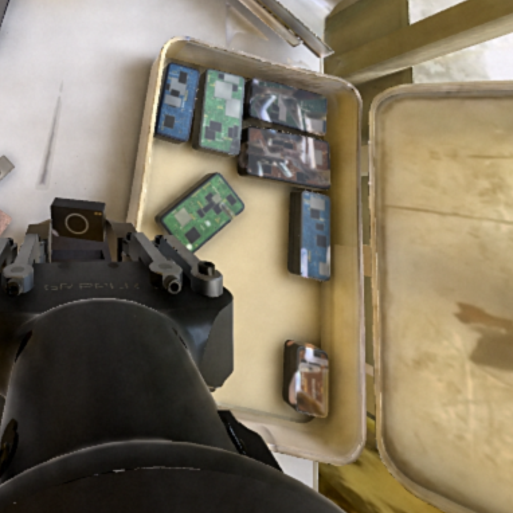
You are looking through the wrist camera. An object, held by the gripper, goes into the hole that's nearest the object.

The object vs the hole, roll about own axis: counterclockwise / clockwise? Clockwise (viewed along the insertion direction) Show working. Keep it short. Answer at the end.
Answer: Across its leading end, its midline runs from (54, 230) to (105, 237)
Matched to the hole, that would run from (53, 236) to (104, 231)
So it's rolled about 19° clockwise
=> Clockwise

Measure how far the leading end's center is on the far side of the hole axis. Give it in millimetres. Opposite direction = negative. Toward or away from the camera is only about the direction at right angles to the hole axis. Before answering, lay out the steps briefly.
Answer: Leading end at (79, 233), hole at (77, 254)
Gap along the axis ≈ 16.0 mm
Pushed straight in, it lands at (77, 254)
Its miss has a component of 0.2 px toward the camera
Scale that way ≈ 0.83 px/mm
Offset = 0.2 / 0.83 = 0.2 mm
=> -0.2

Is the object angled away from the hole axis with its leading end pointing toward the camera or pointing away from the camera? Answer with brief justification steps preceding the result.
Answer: If it were straight, the object would be seen about 61° from end-on
It's seen about 53° from end-on
Its back end leans 61 - 53 = 8° toward the camera, so its leading end points away from the camera
=> Away

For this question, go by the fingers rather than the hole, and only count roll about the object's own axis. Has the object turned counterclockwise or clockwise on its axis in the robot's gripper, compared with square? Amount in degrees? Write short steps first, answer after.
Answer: Across its leading end, its midline runs from (54, 230) to (105, 237)
Square in the fingers, that would run from (53, 235) to (105, 232)
So it's rolled about 16° clockwise
=> 16 deg clockwise

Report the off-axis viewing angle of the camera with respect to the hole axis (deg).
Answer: 57

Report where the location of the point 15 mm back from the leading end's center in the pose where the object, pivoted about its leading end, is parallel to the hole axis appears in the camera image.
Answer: (80, 213)

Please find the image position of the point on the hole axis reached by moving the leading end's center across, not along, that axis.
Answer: (78, 233)
